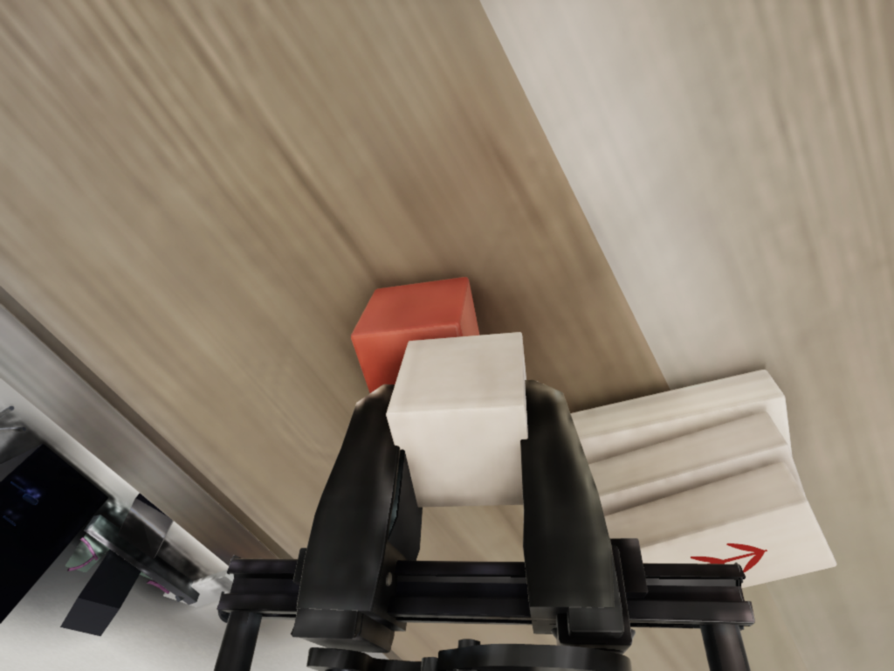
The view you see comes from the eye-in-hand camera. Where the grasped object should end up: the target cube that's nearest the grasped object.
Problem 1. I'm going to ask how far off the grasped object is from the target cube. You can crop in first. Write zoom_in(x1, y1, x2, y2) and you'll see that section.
zoom_in(200, 190, 660, 650)
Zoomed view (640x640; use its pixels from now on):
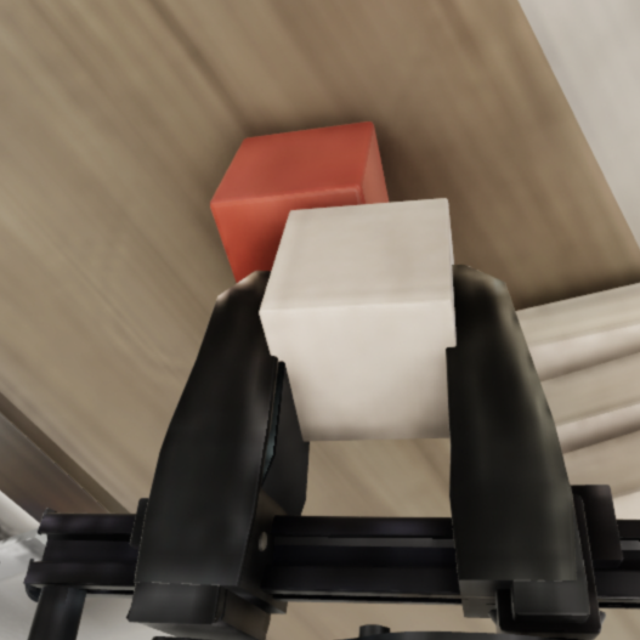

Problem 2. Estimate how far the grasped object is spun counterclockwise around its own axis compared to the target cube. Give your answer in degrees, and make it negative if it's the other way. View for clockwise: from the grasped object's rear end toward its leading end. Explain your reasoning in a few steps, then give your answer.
Across its leading end, its midline runs from (303,272) to (454,262)
Matched to the target cube, that would run from (304,274) to (453,259)
So it's rolled about 3° clockwise
Answer: -3

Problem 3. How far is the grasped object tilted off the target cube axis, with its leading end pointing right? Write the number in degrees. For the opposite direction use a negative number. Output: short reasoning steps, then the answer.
Leading end at (377,267)
20 mm back along its center line: (370,340)
If it were straight, that would be at (368,339)
The difference has a component of 2.3 px right
At about 6.09 px/mm, that's 2.3 / 6.09 = 0.4 mm
Its rear end leans asin(0.4 / 20) = 1° that way, so its leading end points left
Answer: -1

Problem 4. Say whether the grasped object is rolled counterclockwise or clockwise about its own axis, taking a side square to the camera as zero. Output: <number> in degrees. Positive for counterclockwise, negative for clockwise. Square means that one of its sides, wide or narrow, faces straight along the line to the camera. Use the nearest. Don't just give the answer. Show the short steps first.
Across its leading end, its midline runs from (303,272) to (454,262)
Square to the camera, that would run from (302,259) to (453,275)
So it's rolled about 12° counterclockwise
Answer: 12

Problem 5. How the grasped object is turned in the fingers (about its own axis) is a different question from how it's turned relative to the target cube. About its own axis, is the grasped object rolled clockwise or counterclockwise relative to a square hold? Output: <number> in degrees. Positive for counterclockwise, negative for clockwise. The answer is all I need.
1

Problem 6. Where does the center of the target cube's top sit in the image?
(299,258)

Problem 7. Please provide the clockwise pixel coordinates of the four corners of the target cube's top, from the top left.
(206,203), (360,184), (388,310), (247,322)

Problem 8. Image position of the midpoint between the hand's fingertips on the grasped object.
(375,295)

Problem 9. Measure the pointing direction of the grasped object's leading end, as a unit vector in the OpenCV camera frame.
[0.10, -0.52, 0.85]

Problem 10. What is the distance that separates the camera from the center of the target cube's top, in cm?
13.7 cm

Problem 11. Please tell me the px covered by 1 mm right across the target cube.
5.2

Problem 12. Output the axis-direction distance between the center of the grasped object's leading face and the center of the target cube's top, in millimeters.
0.6 mm

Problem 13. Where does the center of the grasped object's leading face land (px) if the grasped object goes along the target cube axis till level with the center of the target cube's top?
(377,265)
